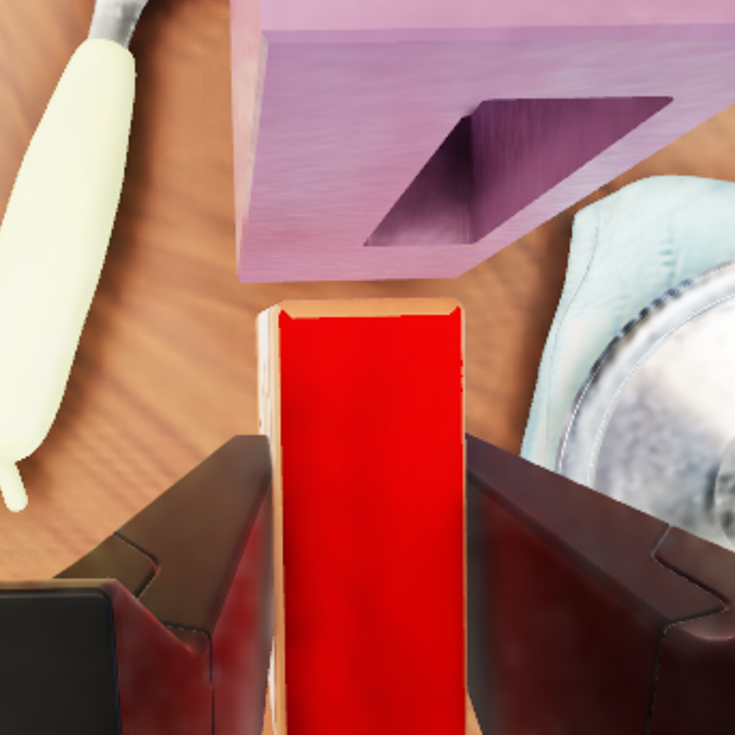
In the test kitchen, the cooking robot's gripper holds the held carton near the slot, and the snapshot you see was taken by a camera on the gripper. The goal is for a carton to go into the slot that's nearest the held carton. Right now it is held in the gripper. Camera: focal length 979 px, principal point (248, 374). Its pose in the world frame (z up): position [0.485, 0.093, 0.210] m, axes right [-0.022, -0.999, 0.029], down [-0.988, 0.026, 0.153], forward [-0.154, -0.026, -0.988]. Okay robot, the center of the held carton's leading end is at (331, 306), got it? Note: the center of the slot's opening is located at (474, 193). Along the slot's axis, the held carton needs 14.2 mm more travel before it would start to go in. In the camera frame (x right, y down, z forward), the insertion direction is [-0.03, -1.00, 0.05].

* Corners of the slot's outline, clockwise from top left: (475, 99), (680, 95), (474, 244), (361, 246)
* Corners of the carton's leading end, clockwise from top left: (255, 312), (273, 300), (467, 296), (362, 310)
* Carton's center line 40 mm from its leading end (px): (335, 620)
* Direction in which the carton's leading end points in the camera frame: [-0.02, -1.00, -0.05]
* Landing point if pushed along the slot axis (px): (327, 194)
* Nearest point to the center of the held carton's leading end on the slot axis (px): (479, 303)
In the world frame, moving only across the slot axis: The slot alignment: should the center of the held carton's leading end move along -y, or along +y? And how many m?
-y, 0.0190 m
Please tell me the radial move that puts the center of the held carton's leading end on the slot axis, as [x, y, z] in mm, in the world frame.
[-0.2, -19.0, -1.0]
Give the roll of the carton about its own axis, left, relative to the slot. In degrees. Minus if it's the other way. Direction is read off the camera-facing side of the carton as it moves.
1
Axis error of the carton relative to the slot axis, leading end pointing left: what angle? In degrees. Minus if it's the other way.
-1
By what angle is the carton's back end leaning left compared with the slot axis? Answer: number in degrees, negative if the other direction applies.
1
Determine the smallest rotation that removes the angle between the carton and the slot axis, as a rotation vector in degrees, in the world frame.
[0, 6, 0]
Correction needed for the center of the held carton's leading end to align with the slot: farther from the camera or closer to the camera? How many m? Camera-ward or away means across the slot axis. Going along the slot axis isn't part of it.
Farther, 0.0045 m
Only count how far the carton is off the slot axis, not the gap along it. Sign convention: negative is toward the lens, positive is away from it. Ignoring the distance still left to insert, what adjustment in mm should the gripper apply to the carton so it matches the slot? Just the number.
4.5
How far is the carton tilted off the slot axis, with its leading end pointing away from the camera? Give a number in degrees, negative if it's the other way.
-6
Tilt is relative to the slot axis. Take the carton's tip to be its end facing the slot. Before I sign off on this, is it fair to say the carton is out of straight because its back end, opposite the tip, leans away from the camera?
Yes
